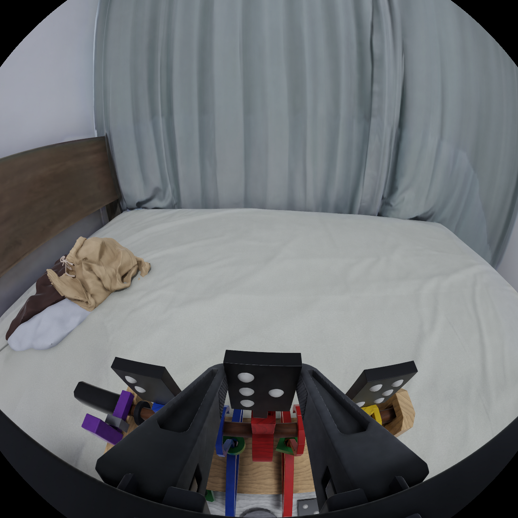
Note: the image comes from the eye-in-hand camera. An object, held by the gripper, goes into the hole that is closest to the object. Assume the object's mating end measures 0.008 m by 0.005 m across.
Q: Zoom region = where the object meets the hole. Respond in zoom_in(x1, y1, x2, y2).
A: zoom_in(230, 370, 330, 470)
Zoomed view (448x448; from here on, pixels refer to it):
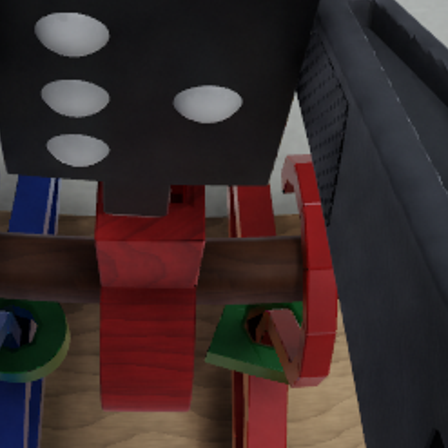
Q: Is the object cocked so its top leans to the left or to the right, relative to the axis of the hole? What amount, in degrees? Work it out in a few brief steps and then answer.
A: Lower end at (136, 206)
30 mm back along its center line: (141, 99)
If it were straight, that would be at (135, 116)
The difference has a component of 6.3 px to the right
At about 9.63 px/mm, that's 6.3 / 9.63 = 0.7 mm
Its top leans asin(0.7 / 30) = 1° that way, so its lower end points to the left
=> right, 1°
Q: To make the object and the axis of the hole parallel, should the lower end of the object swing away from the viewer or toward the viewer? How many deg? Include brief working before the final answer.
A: Lower end at (136, 206)
30 mm back along its center line: (141, 99)
If it were straight, that would be at (135, 116)
The difference has a component of 17.7 px away from the viewer
At about 8.21 px/mm, that's 17.7 / 8.21 = 2.2 mm
Its top leans asin(2.2 / 30) = 4° that way, so its lower end points toward the viewer
=> away, 4°
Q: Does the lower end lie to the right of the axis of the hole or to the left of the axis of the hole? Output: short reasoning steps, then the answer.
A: Lower end at (136, 206), hole at (151, 180)
Gap along the axis ≈ 1.3 mm
Pushed straight in, it lands at (136, 209)
Its miss has a component of 14.8 px to the left
Scale that way ≈ 7.76 px/mm
Offset = 14.8 / 7.76 = 1.9 mm
=> left
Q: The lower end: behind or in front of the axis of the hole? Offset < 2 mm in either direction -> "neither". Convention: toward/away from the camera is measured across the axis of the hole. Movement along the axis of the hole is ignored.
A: in front
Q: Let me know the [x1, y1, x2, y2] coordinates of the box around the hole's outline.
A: [111, 156, 189, 204]
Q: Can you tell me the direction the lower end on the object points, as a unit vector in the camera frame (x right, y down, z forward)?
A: [-0.01, 0.90, 0.44]
